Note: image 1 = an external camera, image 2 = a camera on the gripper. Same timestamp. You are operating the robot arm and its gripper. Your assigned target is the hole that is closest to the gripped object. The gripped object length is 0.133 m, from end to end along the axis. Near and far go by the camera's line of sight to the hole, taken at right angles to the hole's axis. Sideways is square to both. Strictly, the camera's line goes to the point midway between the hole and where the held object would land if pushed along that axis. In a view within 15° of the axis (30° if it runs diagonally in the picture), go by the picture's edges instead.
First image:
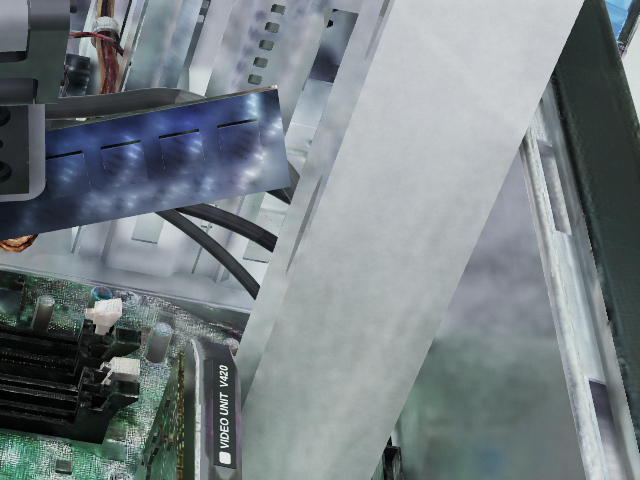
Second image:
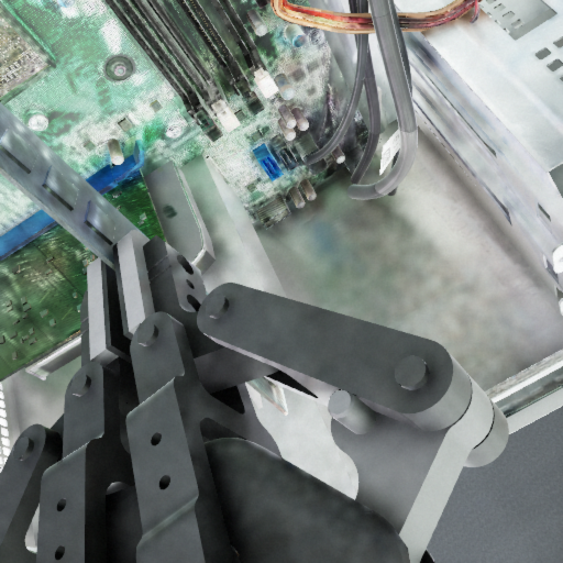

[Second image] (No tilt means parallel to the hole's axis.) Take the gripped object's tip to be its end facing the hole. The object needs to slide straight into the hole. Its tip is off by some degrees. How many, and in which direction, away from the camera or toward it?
23 degrees, toward the camera.
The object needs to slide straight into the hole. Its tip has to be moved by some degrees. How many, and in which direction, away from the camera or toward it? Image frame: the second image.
23 degrees, away from the camera.
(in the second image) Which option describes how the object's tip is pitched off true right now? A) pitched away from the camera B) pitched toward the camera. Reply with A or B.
B
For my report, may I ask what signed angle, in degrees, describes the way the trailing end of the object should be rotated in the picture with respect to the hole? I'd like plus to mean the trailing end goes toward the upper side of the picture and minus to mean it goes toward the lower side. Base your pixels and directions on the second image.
-3°
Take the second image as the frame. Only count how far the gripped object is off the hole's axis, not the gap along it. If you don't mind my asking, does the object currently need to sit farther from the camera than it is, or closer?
farther
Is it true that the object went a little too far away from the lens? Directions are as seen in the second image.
No
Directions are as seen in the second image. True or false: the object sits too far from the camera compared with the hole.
False
